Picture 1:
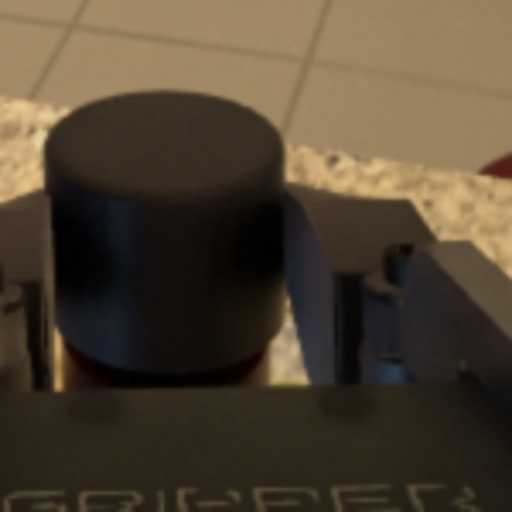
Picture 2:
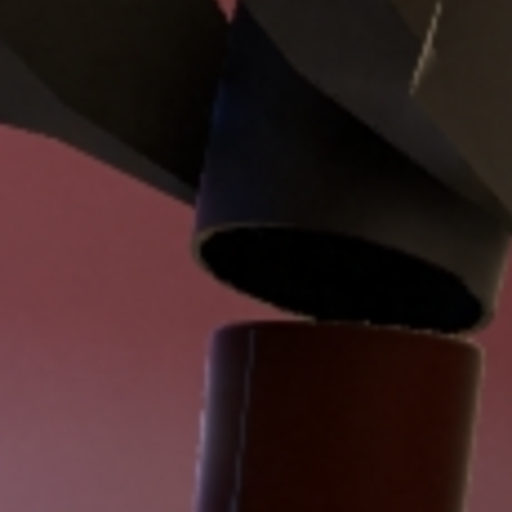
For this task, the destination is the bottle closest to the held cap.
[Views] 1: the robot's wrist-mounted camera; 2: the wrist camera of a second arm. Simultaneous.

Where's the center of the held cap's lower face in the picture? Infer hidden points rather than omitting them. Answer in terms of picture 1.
(167, 305)
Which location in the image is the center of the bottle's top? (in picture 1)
(164, 318)
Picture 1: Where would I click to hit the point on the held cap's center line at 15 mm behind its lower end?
(164, 201)
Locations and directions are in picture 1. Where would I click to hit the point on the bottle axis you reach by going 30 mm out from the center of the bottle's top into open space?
(159, 136)
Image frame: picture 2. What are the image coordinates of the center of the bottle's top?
(347, 337)
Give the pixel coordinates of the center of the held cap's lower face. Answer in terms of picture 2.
(341, 285)
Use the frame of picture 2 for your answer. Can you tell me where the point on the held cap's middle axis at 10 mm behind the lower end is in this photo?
(367, 167)
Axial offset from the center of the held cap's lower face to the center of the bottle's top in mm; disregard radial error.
4.2 mm
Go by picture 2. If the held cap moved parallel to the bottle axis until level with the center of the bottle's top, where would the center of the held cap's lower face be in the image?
(336, 335)
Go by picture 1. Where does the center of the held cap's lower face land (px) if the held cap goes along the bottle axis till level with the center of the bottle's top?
(167, 329)
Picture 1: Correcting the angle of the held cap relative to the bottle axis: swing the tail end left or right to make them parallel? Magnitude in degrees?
0 deg
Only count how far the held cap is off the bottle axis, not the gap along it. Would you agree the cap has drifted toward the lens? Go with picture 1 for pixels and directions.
Yes
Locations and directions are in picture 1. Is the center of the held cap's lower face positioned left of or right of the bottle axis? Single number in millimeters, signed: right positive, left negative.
0.4
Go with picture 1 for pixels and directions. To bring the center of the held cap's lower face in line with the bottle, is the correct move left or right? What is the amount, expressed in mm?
0.4 mm left
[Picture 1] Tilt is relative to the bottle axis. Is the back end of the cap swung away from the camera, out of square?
Yes
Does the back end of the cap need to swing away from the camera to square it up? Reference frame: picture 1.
No
